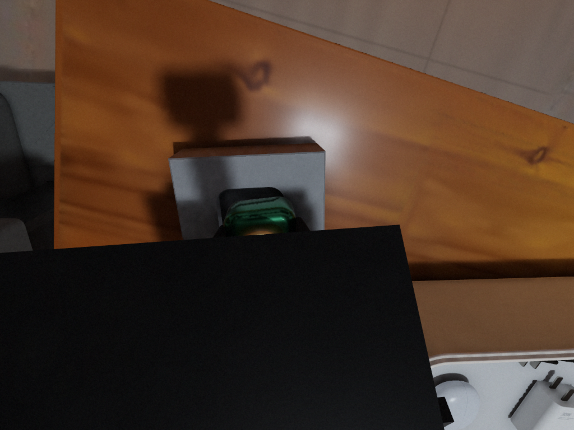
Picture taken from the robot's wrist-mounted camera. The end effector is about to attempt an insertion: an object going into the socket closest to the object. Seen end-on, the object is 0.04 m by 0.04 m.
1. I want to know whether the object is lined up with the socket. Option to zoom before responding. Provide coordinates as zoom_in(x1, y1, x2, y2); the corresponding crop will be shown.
zoom_in(170, 160, 340, 330)
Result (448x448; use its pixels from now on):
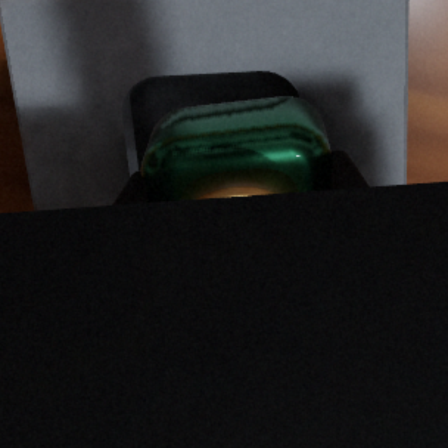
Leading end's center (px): (244, 178)
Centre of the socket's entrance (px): (216, 157)
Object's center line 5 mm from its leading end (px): (244, 187)
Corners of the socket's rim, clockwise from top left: (117, 78), (300, 68), (306, 230), (138, 240)
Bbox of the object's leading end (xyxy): [147, 90, 333, 259]
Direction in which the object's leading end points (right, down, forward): [-0.07, -0.37, 0.93]
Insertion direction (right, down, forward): [-0.06, -0.37, 0.93]
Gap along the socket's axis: 2.3 mm
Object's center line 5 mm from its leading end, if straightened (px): (244, 187)
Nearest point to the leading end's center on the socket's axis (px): (215, 161)
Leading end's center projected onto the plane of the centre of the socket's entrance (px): (244, 174)
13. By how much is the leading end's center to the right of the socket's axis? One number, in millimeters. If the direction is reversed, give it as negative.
+7.0
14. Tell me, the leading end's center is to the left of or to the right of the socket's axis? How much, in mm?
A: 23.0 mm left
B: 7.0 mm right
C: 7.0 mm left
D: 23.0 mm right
B
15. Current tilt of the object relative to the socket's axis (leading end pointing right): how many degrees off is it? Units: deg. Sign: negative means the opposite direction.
0
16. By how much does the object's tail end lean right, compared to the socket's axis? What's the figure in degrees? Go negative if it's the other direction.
0
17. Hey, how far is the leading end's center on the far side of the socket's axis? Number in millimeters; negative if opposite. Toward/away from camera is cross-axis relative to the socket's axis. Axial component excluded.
+3.8
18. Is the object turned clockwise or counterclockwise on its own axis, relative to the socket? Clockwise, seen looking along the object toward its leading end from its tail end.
Counterclockwise
